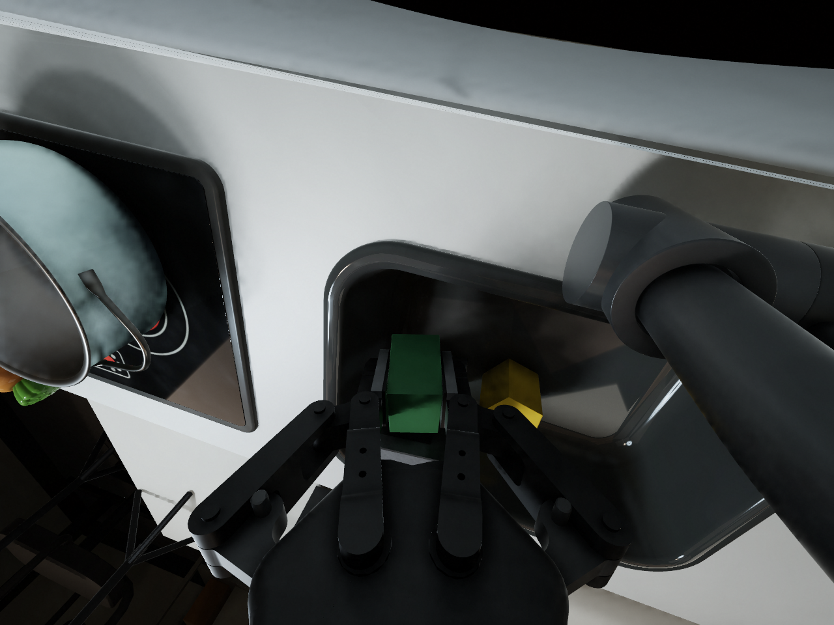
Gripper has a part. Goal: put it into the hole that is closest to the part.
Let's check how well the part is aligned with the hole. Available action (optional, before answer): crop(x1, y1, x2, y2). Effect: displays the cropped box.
crop(330, 320, 530, 520)
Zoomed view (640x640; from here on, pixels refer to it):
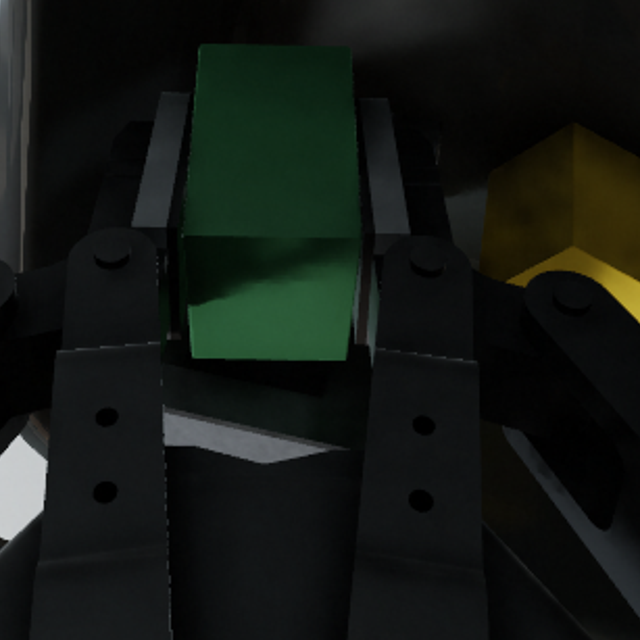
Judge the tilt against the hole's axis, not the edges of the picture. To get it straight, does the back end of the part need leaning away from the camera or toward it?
Away from the camera
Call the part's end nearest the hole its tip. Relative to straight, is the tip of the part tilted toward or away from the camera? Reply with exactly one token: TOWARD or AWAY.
AWAY
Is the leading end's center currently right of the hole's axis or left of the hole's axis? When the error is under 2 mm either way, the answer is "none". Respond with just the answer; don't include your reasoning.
none
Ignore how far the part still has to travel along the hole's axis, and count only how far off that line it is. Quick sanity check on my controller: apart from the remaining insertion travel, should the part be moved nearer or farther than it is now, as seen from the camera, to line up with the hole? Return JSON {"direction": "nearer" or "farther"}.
{"direction": "farther"}
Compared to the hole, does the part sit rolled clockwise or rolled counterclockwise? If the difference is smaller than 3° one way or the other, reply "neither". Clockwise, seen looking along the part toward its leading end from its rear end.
Counterclockwise
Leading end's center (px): (270, 260)
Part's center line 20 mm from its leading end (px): (272, 194)
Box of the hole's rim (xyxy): [161, 203, 362, 398]
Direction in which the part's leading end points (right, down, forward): [-0.02, 0.74, 0.67]
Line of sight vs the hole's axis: 42°
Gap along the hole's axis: 10 mm
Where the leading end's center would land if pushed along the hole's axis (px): (269, 298)
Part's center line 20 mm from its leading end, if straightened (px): (273, 176)
